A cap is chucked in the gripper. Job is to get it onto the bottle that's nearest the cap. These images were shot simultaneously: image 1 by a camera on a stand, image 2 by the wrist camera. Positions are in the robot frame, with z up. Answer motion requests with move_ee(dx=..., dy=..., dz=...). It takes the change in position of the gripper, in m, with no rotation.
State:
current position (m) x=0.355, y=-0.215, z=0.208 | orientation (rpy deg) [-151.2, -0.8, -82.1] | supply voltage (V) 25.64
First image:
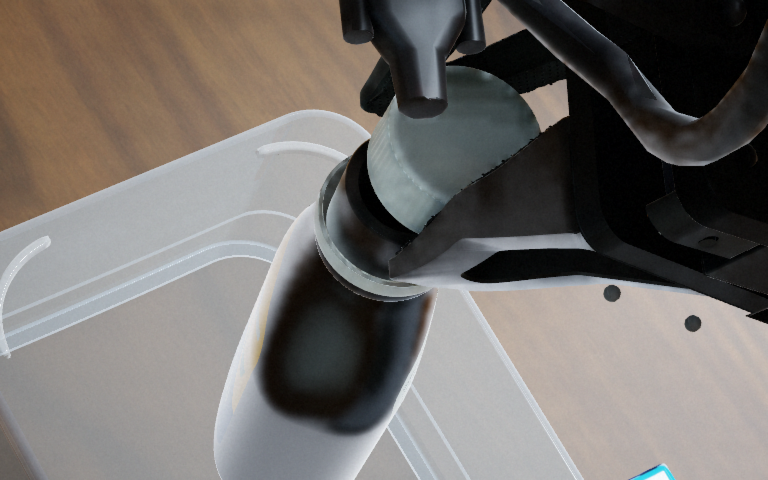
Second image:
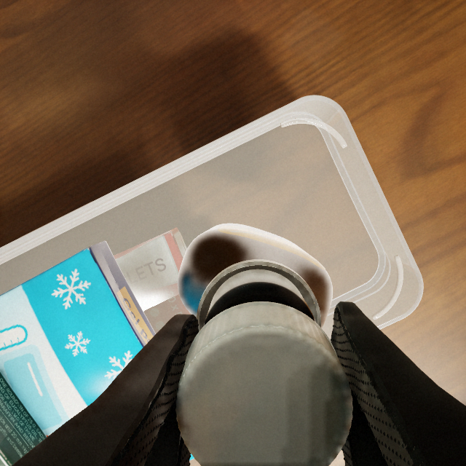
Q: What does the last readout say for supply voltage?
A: 25.64 V
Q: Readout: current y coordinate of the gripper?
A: -0.215
